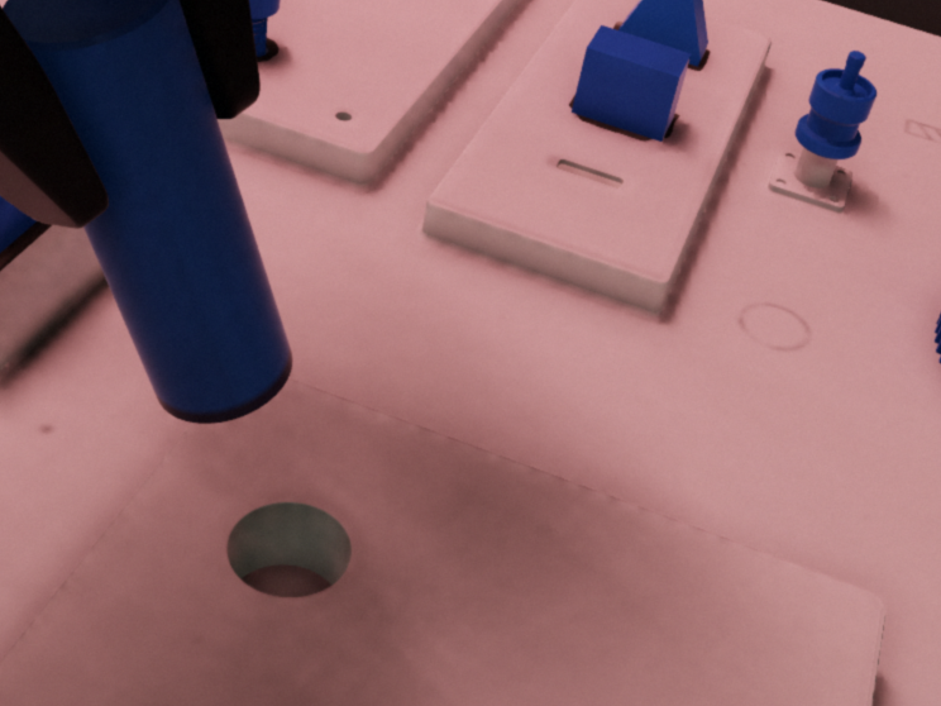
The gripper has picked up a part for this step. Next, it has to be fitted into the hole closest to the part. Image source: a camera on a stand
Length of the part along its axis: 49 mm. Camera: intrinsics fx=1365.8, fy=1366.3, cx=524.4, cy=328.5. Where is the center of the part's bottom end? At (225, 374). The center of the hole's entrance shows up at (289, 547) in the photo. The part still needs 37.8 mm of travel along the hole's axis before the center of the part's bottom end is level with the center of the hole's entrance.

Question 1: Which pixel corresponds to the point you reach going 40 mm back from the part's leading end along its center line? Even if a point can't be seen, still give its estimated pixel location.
(118, 84)
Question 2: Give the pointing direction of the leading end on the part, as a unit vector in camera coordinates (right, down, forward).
[0.10, 0.72, 0.69]
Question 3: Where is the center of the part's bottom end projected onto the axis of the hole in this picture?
(310, 342)
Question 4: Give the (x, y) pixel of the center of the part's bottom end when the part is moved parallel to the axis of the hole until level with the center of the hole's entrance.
(214, 584)
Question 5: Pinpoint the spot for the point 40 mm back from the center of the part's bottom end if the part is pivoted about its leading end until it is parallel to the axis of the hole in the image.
(239, 71)
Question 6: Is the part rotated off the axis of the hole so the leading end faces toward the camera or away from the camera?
Away
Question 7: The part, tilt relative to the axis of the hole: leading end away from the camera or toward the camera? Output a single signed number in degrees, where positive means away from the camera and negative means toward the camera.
+3
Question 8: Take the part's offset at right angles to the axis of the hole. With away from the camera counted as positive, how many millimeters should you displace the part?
6.8 mm
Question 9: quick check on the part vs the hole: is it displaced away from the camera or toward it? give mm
toward the camera, 6.8 mm
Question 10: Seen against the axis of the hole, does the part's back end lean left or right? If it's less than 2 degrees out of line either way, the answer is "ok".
Left
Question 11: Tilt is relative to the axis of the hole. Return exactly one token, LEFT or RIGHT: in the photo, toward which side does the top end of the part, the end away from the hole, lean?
LEFT
